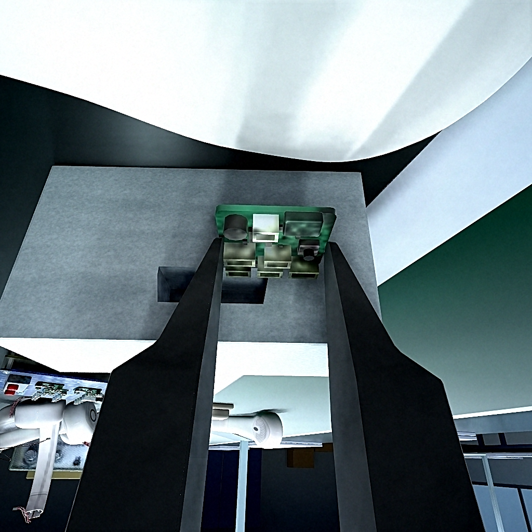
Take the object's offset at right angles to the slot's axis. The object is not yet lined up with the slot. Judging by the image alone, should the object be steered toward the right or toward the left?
Toward the left
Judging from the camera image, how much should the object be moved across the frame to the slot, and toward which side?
15 mm toward the left
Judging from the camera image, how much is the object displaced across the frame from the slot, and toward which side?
15 mm toward the right
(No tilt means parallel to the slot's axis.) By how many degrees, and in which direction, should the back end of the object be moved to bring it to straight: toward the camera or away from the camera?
2°, away from the camera
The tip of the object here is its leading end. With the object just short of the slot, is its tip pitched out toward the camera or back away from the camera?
Back away from the camera
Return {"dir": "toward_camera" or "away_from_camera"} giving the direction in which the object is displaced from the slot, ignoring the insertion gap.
{"dir": "away_from_camera"}
